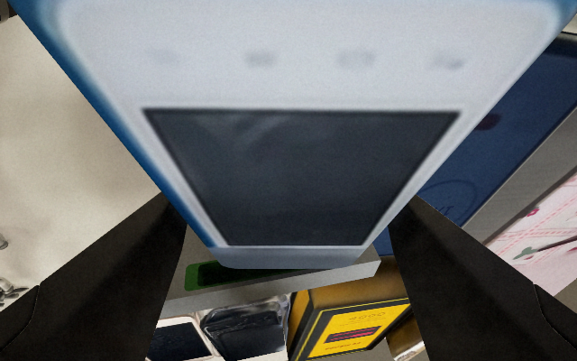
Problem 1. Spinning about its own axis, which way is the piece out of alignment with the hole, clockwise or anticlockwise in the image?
It's out clockwise.
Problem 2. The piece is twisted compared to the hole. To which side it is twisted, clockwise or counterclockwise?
Clockwise
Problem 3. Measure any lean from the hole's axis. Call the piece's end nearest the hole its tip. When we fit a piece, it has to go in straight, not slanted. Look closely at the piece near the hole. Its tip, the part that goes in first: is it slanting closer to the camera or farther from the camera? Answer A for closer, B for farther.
B
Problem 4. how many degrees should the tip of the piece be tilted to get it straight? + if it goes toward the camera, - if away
+15.0°
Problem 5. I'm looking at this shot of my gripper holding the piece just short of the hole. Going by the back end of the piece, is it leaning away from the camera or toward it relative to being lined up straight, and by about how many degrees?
Toward the camera, 15.0°
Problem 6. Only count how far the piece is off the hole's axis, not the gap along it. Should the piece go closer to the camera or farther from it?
Farther
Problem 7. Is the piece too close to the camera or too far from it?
Too close
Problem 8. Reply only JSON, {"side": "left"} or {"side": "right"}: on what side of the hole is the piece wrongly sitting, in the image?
{"side": "right"}
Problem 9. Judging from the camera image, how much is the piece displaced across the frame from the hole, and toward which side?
13.0 mm toward the right
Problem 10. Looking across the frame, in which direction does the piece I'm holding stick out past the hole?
To the right.
